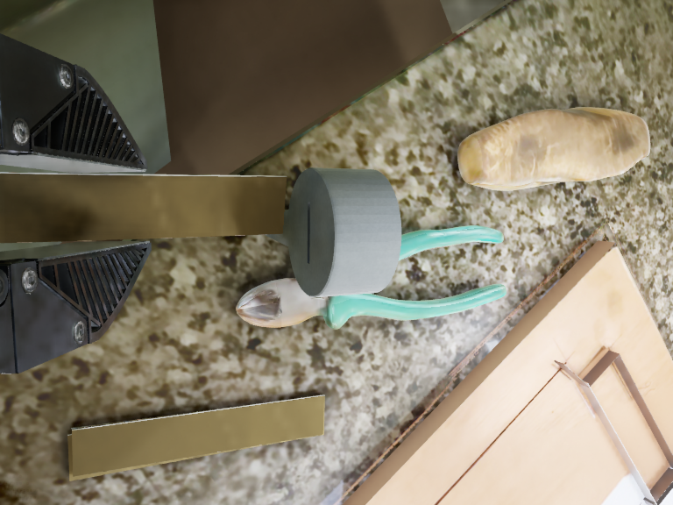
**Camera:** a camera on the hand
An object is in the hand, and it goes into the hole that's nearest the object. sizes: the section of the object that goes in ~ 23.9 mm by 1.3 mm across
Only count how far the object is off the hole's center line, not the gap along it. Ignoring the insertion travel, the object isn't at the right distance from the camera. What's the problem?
It's too far from the camera.

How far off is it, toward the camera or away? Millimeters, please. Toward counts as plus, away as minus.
-1.8 mm

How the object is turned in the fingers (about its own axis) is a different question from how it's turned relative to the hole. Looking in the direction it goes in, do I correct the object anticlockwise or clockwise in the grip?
anticlockwise

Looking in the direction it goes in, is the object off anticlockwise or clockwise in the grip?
clockwise

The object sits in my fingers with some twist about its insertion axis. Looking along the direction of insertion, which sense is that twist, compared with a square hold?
Clockwise

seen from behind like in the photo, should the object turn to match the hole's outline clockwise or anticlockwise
anticlockwise

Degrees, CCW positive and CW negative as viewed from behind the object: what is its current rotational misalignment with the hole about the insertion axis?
-11.6°

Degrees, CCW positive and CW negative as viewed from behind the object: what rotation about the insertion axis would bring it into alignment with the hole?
11.6°

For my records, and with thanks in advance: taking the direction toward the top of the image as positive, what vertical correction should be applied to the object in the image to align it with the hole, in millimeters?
-11.3 mm

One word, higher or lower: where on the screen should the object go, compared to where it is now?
lower

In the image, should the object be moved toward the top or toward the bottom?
Bottom
